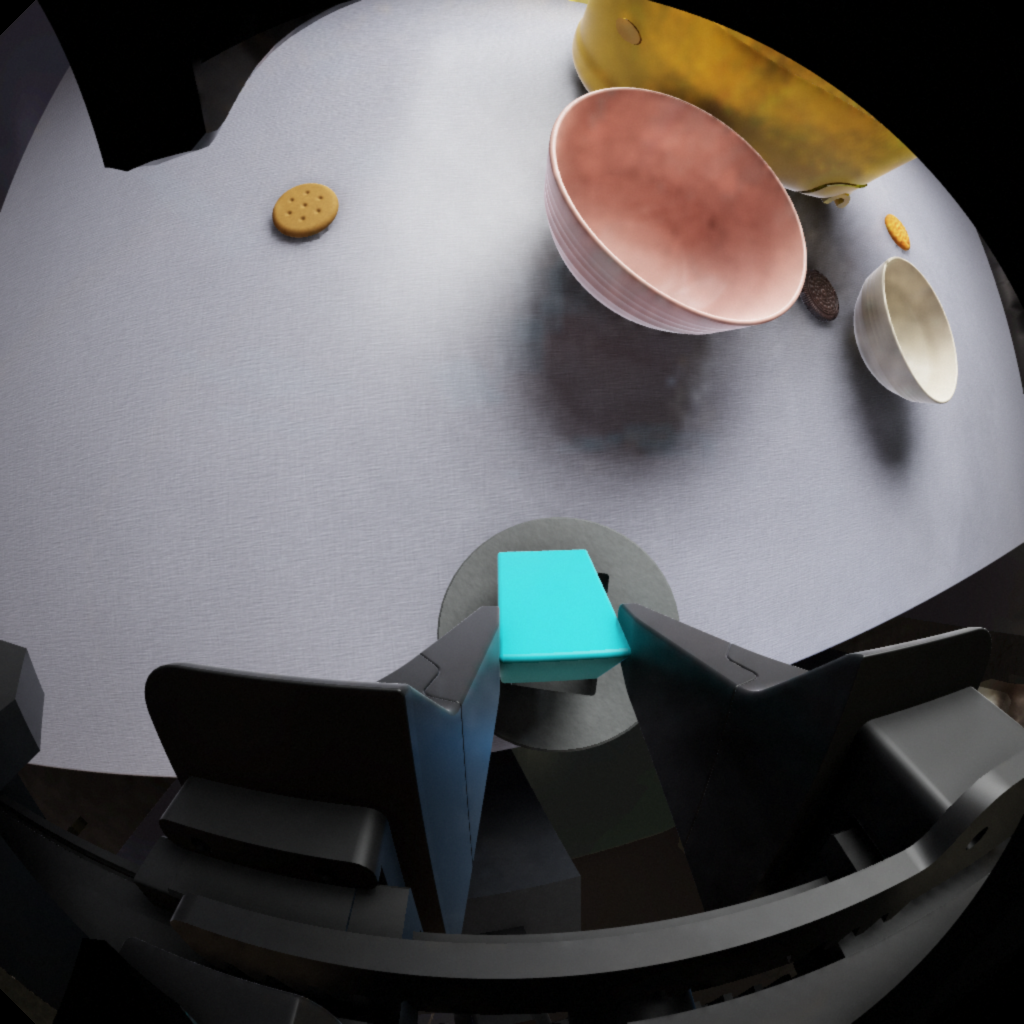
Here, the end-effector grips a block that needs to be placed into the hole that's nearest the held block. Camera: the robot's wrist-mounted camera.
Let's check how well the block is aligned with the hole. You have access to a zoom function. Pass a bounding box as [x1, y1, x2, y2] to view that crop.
[400, 530, 650, 780]
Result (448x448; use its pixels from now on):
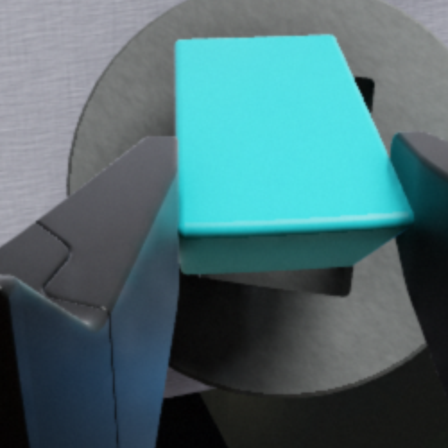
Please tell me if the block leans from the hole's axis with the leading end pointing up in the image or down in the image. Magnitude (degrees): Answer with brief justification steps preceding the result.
Leading end at (262, 152)
30 mm back along its center line: (278, 93)
If it were straight, that would be at (260, 96)
The difference has a component of 2.2 px up in the image
At about 6.97 px/mm, that's 2.2 / 6.97 = 0.3 mm
Its rear end leans asin(0.3 / 30) = 1° that way, so its leading end points down in the image
=> 1° down
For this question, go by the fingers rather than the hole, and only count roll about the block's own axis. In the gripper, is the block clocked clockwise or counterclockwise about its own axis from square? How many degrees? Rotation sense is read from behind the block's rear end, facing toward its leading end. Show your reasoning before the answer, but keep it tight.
Across its leading end, its midline runs from (177, 154) to (345, 148)
Square in the fingers, that would run from (177, 152) to (345, 149)
So it's rolled about 1° counterclockwise
=> 1° counterclockwise
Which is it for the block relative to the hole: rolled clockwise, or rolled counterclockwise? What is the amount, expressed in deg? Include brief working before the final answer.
Across its leading end, its midline runs from (177, 154) to (345, 148)
Matched to the hole, that would run from (178, 138) to (345, 164)
So it's rolled about 12° counterclockwise
=> 12° counterclockwise
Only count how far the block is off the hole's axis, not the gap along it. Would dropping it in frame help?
Yes
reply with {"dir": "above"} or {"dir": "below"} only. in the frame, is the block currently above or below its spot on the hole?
{"dir": "above"}
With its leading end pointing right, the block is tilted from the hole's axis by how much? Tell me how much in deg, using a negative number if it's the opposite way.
-5
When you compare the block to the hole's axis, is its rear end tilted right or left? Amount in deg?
5° right
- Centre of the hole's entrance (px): (285, 175)
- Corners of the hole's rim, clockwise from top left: (225, 60), (375, 78), (349, 297), (188, 275)
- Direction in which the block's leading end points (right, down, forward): [-0.01, 0.46, 0.89]
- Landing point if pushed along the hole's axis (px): (262, 171)
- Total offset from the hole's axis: 4.2 mm
